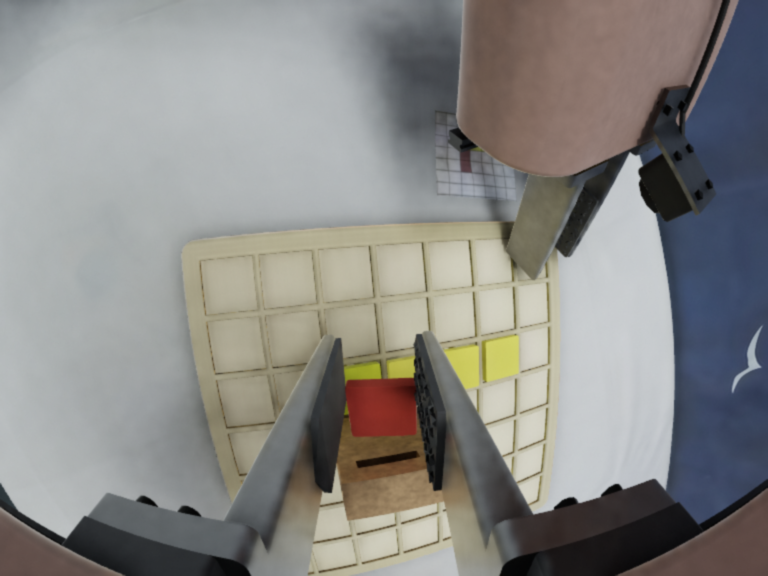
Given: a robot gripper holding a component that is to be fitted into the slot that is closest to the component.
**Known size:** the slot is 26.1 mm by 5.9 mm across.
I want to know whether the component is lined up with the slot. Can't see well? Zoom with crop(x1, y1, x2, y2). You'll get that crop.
crop(300, 350, 440, 490)
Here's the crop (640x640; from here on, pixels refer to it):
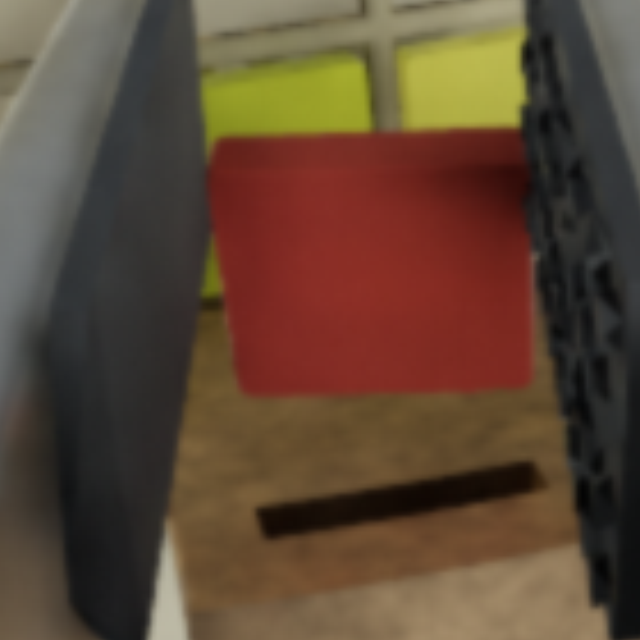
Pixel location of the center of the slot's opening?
[402, 500]
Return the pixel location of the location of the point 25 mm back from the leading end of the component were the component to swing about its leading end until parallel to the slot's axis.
[362, 108]
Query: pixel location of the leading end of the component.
[386, 375]
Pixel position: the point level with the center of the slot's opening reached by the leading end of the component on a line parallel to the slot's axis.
[397, 499]
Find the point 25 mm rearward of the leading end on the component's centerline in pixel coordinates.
[367, 154]
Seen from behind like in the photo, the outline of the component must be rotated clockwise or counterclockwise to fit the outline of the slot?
counterclockwise
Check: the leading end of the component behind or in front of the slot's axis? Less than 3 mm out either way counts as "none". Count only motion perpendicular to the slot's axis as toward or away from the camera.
none
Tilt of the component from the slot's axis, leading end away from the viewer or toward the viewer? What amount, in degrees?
Away, 19°
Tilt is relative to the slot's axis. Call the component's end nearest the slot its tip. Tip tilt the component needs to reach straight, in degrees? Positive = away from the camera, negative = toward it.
-19°
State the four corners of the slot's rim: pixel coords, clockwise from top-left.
[254, 507], [532, 459], [551, 488], [264, 540]
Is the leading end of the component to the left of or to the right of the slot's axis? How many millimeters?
Left, 0.5 mm
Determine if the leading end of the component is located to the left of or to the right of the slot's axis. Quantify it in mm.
Left, 0.5 mm
